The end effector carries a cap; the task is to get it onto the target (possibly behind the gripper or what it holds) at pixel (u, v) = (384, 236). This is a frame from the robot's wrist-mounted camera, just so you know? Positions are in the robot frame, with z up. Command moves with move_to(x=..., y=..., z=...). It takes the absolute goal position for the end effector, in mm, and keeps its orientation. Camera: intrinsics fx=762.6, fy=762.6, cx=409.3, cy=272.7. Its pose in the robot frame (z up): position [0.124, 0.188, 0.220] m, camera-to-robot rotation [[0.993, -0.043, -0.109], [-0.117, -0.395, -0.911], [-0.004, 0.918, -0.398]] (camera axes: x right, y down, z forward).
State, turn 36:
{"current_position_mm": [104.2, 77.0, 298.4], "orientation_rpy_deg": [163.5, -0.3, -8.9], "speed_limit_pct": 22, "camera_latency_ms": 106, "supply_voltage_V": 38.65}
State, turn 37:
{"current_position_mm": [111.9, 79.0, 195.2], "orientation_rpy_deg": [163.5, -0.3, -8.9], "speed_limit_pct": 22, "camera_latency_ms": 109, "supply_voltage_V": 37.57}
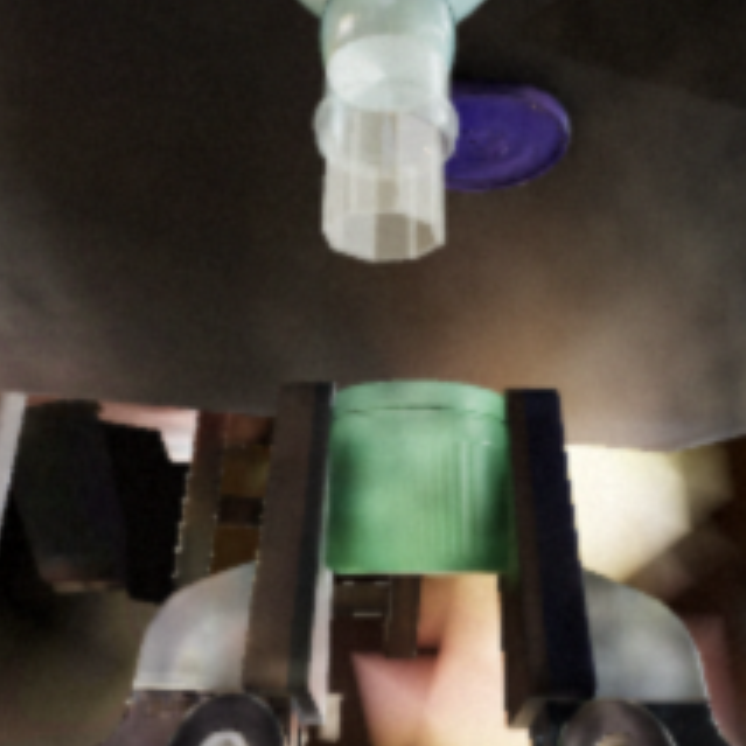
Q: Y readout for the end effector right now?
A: 79.0 mm
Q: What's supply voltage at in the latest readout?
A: 37.57 V
